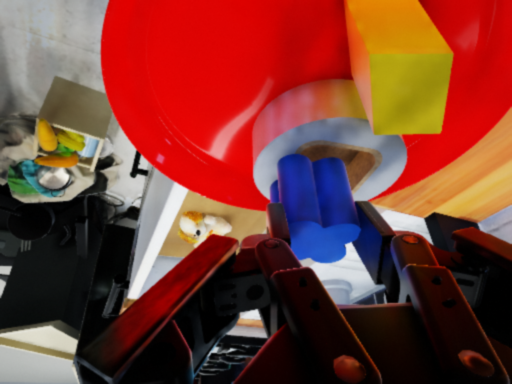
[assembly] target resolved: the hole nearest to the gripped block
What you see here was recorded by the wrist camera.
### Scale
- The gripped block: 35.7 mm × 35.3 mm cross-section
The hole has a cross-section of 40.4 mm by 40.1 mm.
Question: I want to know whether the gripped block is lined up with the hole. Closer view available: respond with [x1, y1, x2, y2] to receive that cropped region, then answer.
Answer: [170, 70, 440, 340]
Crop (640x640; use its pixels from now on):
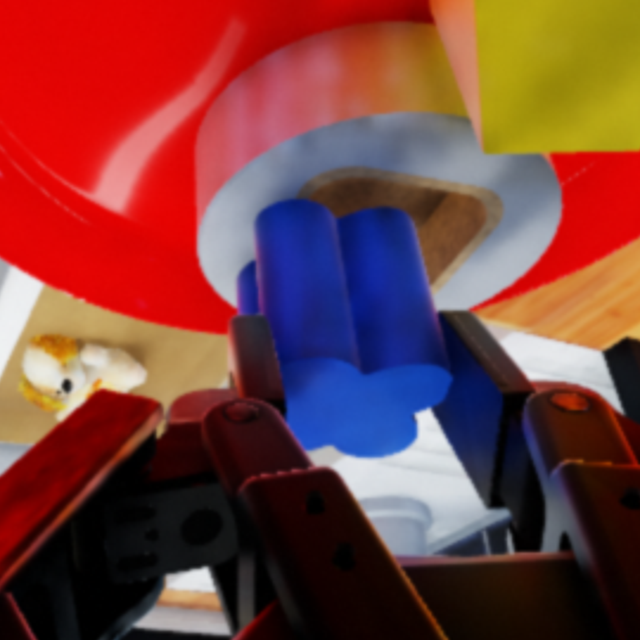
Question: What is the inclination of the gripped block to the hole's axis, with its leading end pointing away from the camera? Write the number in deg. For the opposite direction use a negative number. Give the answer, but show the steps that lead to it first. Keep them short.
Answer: If it were straight, the gripped block would be seen about 54° from end-on
It's seen about 50° from end-on
Its tail end leans 54 - 50 = 4° closer to the camera, so its leading end points farther from the camera
So: +4
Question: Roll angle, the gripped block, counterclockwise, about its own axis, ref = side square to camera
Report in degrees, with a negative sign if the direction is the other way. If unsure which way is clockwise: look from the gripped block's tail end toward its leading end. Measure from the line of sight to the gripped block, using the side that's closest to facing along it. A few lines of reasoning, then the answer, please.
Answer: Across its leading end, its midline runs from (244, 251) to (398, 265)
Square to the camera, that would run from (243, 270) to (402, 246)
So it's rolled about 21° clockwise
So: -21
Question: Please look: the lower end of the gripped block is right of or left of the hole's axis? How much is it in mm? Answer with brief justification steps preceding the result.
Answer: Leading end at (322, 258), hole at (375, 244)
Gap along the axis ≈ 1.8 mm
Pushed straight in, it lands at (321, 252)
Its miss has a component of 54.4 px left
Scale that way ≈ 4.58 px/mm
Offset = 54.4 / 4.58 = 11.9 mm
So: 11.9 mm left
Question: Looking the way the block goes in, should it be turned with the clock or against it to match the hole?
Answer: With it
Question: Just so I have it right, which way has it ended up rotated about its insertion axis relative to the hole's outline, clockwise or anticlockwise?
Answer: Anticlockwise
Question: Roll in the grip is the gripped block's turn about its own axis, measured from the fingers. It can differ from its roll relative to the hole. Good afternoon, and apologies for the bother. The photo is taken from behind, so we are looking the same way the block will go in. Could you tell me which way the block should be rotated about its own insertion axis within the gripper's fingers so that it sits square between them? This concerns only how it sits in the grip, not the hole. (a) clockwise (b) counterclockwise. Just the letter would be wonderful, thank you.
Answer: b
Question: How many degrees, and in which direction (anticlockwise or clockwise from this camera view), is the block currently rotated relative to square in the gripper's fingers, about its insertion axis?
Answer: 10°, clockwise
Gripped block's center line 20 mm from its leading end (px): (333, 331)
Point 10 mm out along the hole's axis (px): (381, 281)
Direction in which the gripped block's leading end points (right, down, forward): [-0.03, -0.78, 0.63]
